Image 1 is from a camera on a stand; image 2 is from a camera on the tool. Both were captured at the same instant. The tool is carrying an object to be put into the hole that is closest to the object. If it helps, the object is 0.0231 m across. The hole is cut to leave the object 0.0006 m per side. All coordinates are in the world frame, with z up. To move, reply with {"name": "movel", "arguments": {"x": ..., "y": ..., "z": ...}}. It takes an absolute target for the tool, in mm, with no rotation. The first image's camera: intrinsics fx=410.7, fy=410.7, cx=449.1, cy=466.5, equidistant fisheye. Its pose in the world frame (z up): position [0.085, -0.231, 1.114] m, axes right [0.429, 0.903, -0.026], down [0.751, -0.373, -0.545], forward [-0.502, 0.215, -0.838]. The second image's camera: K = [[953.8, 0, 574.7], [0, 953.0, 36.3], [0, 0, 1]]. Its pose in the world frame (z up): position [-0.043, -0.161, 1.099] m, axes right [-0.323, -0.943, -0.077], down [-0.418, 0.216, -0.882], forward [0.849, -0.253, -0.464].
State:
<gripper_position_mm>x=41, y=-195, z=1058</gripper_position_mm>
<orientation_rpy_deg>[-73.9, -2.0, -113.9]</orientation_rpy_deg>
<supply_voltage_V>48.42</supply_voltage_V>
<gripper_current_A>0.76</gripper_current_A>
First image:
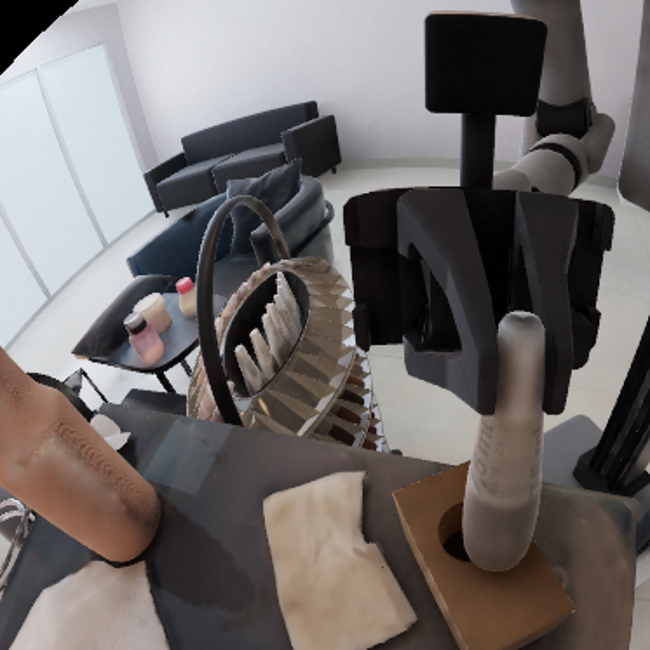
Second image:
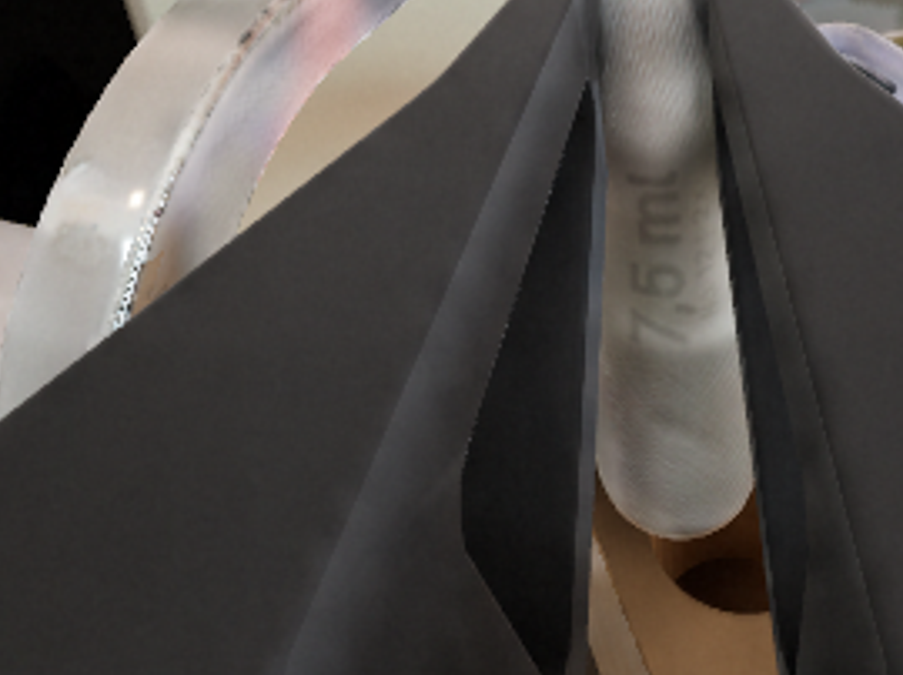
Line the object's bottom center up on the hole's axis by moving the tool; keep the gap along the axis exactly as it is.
{"name": "movel", "arguments": {"x": 31, "y": -199, "z": 1058}}
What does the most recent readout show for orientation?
[-73.9, -2.0, -113.9]
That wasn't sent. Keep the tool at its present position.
{"name": "movel", "arguments": {"x": 41, "y": -195, "z": 1058}}
